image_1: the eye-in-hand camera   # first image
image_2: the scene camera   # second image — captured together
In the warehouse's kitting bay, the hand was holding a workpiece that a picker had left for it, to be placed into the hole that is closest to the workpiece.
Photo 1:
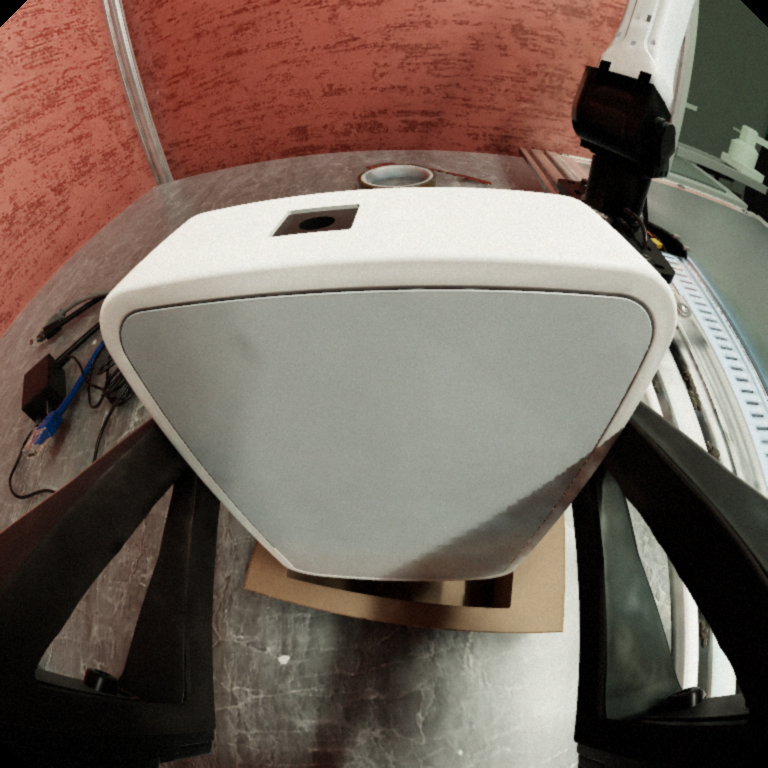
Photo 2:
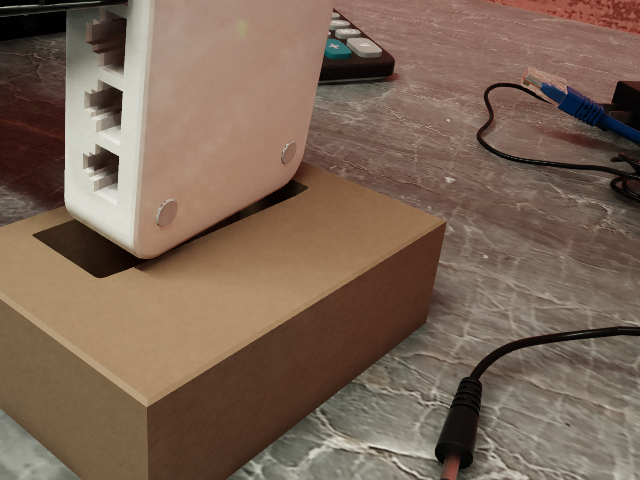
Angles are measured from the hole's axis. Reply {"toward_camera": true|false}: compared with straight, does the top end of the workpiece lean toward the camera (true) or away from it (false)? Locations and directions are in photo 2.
{"toward_camera": true}

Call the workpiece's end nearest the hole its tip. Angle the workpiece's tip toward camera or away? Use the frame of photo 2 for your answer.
toward

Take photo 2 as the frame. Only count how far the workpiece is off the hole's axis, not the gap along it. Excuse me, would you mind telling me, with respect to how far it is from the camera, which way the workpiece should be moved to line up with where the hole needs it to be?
Farther from the camera

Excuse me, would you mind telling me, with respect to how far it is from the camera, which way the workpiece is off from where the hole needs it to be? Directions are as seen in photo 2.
Too near the camera

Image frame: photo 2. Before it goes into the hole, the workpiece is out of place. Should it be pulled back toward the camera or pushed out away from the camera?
Pushed out

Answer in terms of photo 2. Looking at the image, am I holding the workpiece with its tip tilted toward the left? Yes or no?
Yes

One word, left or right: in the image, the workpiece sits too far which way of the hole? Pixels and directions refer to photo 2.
right

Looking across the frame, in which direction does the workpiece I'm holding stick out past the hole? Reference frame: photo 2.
To the right.

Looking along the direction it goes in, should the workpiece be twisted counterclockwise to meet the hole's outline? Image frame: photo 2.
No.

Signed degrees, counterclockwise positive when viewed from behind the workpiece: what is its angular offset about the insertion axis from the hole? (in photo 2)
+7

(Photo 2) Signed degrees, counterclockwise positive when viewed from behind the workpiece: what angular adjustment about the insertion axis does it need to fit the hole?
-7
